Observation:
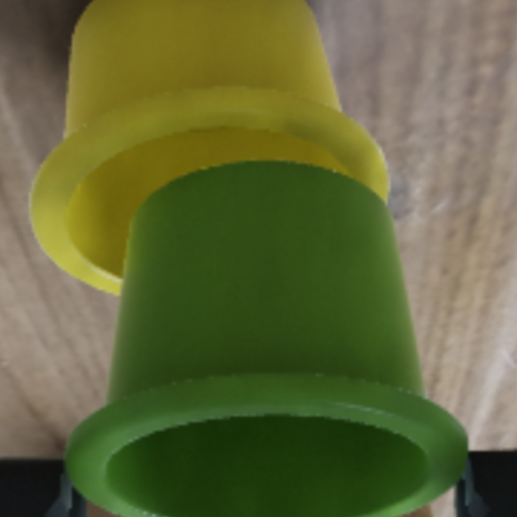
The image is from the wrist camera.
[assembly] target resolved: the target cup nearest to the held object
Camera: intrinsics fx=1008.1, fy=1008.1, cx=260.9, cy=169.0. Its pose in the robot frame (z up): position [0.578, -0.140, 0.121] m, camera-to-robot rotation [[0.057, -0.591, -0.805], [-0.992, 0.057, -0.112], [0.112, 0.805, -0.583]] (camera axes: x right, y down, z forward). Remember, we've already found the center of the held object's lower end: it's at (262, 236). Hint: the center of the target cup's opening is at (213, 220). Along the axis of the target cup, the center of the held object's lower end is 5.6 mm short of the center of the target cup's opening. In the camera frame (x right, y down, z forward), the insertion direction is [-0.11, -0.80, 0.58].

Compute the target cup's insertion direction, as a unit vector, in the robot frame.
[0.00, 0.00, -1.00]
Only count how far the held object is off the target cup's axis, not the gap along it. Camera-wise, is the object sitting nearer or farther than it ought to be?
nearer
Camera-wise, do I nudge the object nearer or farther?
farther
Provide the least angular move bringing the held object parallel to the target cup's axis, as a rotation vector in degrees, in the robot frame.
[5, 0, 0]
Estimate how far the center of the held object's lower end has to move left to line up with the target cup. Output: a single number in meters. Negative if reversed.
0.007
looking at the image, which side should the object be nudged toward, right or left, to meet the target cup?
left
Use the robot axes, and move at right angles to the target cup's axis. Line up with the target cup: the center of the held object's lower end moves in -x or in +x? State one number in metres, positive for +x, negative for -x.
-0.003
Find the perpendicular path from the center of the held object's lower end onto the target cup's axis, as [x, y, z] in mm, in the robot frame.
[-3.4, 6.7, 0.0]
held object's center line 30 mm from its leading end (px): (266, 431)
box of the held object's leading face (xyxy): [128, 157, 394, 300]
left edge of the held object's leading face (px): (130, 241)
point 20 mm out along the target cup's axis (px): (225, 338)
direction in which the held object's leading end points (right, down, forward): [-0.02, -0.81, 0.59]
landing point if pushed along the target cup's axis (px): (257, 205)
